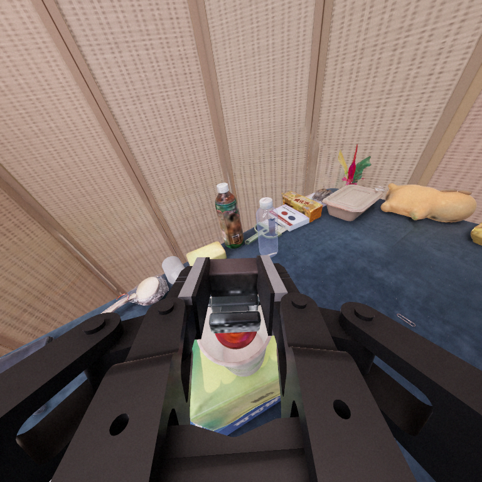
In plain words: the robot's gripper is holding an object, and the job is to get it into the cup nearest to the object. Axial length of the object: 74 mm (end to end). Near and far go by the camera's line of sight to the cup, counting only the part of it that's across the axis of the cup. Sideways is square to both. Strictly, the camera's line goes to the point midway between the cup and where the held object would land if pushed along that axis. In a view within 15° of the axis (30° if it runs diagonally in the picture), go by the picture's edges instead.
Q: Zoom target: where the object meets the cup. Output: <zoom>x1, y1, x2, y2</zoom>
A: <zoom>130, 240, 340, 450</zoom>
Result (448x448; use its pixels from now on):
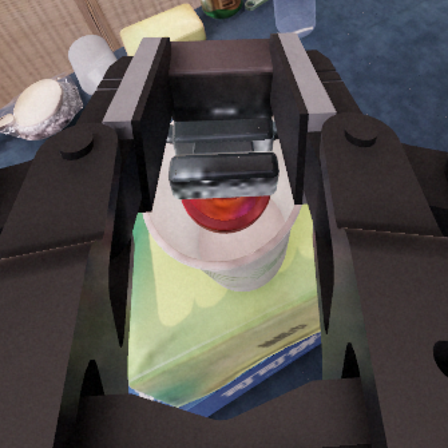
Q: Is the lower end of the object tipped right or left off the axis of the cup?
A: Left
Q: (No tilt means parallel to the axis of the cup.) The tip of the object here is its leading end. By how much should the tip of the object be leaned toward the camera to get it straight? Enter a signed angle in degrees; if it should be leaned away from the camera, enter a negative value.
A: 3.6°
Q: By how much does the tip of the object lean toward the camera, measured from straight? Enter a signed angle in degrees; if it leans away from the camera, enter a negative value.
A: -3.6°
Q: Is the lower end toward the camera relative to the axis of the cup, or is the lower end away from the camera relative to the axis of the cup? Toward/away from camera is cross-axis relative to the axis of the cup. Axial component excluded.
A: Toward
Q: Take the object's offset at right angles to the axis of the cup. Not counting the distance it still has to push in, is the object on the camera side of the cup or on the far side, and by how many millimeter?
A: On the camera side, 11.0 mm.
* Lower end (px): (225, 183)
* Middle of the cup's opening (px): (221, 169)
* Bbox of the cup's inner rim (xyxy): [146, 103, 299, 260]
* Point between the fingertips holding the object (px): (221, 77)
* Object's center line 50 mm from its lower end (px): (223, 114)
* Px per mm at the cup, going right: 2.3
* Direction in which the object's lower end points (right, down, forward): [0.00, 0.76, 0.64]
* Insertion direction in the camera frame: [0.14, 0.76, 0.63]
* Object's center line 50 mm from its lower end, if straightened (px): (200, 113)
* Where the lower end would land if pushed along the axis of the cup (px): (229, 193)
